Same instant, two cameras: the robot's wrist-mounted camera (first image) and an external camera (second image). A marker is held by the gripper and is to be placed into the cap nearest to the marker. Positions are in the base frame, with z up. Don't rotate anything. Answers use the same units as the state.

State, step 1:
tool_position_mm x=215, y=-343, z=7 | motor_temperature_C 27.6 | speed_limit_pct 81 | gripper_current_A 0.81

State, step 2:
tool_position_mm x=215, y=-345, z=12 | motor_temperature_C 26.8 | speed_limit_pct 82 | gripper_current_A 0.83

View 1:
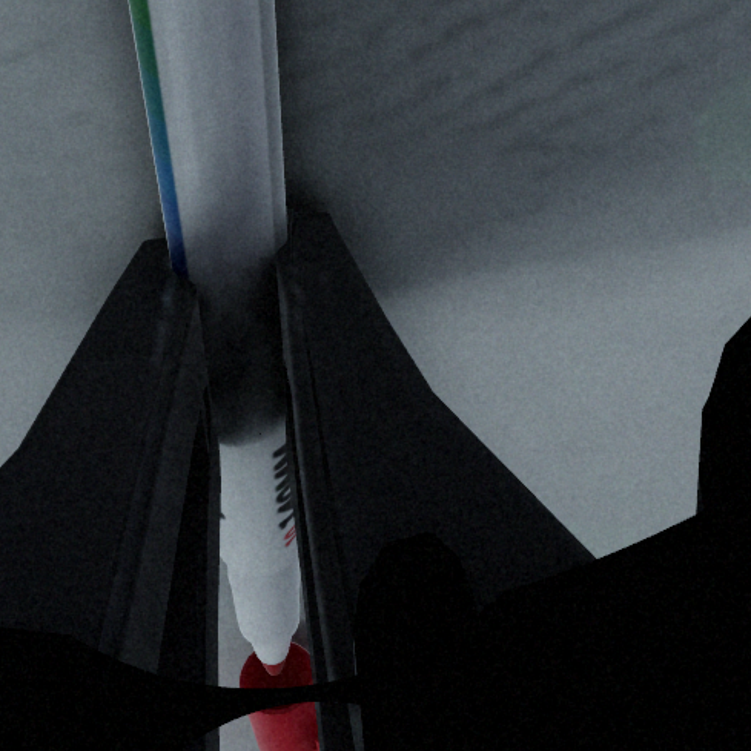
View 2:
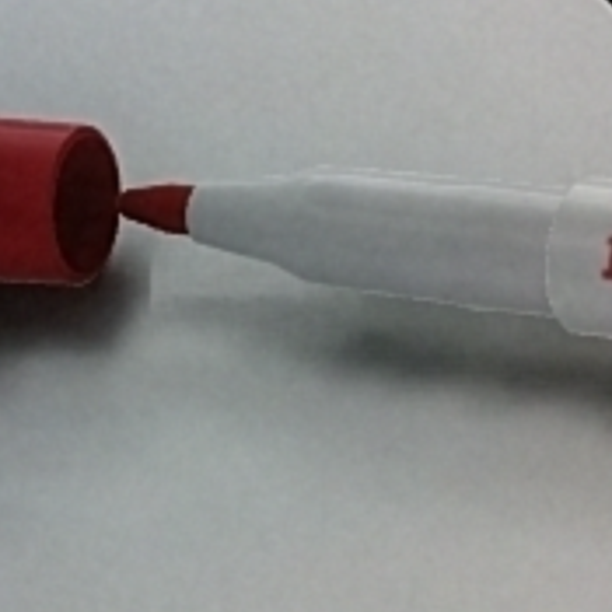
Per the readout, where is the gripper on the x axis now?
215

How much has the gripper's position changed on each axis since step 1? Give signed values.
x=0, y=-2, z=5
